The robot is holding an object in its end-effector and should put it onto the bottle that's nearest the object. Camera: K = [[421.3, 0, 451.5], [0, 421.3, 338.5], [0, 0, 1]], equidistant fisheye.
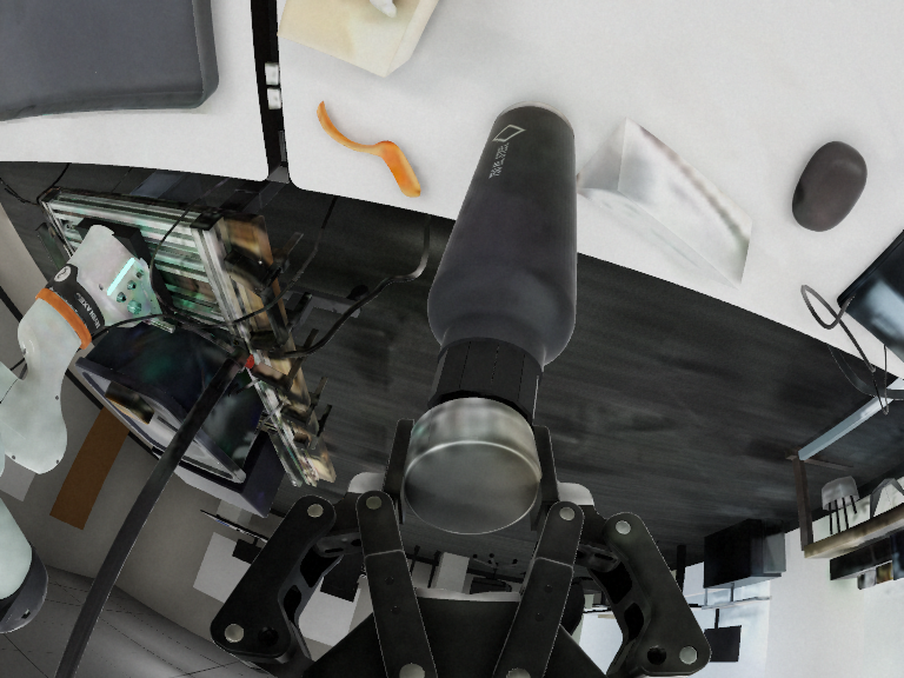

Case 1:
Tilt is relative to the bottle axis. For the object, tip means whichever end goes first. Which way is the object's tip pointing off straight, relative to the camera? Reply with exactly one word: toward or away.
away
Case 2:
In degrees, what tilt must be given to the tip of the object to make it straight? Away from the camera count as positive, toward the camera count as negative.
-28°
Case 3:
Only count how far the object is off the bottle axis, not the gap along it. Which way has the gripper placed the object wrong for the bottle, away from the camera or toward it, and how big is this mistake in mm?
Away from the camera, 2.2 mm.
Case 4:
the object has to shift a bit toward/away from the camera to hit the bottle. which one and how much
toward, 2.2 mm
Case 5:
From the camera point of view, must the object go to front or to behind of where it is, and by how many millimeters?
To front, 2.2 mm
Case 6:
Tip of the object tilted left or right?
Left
